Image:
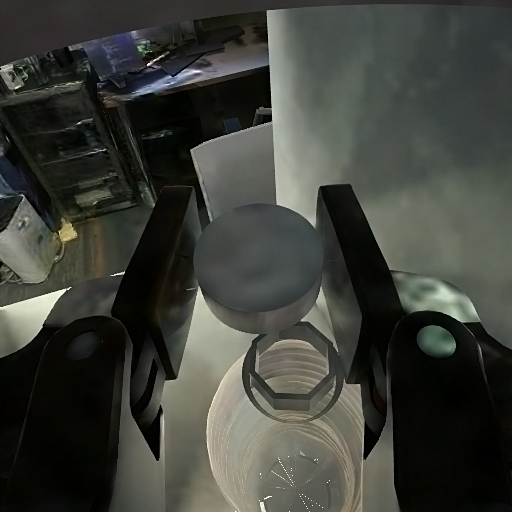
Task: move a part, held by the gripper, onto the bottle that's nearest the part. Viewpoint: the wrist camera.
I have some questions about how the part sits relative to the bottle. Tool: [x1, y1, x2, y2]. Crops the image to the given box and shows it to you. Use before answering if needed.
[150, 150, 400, 400]
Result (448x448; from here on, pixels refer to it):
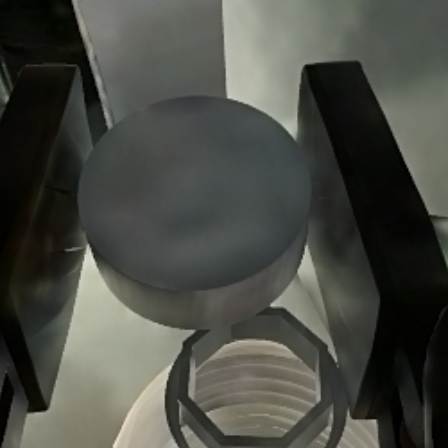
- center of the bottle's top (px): (253, 371)
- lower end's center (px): (198, 229)
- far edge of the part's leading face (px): (193, 144)
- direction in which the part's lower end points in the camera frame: [0.07, 0.55, 0.84]
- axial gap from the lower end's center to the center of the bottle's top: 19.1 mm
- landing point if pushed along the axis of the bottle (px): (208, 305)
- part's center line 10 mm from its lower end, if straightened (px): (192, 179)

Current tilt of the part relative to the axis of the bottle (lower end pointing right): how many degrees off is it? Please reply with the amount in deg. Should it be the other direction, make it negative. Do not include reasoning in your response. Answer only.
-1

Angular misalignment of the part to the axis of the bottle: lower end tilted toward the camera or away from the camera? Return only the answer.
away

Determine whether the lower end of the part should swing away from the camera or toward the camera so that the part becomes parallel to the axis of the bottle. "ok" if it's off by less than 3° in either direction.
toward

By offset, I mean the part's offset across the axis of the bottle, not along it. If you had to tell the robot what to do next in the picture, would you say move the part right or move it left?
I'd say move it right.

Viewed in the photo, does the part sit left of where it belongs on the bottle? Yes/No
Yes

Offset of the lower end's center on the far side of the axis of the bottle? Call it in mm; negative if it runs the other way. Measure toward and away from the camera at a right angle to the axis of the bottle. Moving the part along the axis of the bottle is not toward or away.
11.3

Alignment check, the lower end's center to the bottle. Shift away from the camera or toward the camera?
toward
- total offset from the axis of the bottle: 12.7 mm
